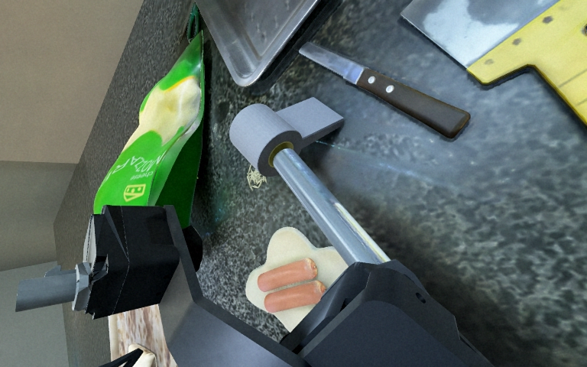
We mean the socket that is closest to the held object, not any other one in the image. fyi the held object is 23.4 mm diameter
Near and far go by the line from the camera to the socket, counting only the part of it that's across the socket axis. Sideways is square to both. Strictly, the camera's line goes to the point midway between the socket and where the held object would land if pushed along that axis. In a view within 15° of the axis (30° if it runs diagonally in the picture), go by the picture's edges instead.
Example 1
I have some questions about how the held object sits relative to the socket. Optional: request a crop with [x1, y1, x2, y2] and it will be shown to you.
[240, 100, 400, 260]
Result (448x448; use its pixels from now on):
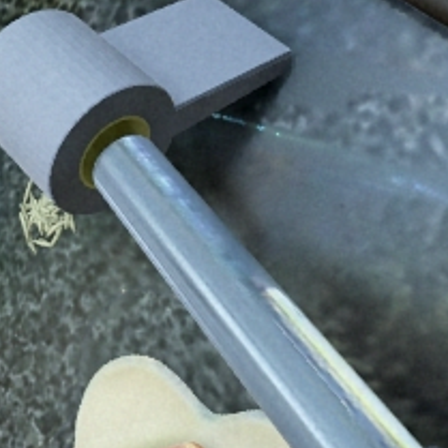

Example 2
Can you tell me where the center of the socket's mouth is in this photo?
[115, 153]

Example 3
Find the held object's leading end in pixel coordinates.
[124, 164]

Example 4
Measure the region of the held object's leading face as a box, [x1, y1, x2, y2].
[91, 134, 155, 193]

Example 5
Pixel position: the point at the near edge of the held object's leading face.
[106, 146]

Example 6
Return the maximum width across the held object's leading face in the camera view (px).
72 px

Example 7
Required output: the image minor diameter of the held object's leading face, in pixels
49 px

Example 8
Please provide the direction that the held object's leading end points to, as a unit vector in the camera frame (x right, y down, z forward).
[-0.49, -0.63, 0.61]

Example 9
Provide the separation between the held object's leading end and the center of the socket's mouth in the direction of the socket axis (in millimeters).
14.1 mm

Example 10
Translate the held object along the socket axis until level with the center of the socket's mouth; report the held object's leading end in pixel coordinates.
[99, 140]

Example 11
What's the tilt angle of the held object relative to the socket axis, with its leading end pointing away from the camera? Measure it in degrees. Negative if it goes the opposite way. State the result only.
9.5

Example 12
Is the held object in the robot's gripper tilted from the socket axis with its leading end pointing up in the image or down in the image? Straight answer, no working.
up

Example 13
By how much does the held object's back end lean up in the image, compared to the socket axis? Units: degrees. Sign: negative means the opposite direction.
-5.3

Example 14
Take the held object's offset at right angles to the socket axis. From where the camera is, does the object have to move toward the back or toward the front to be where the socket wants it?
back

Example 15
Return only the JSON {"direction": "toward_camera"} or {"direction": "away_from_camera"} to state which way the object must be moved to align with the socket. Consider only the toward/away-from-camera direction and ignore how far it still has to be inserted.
{"direction": "away_from_camera"}
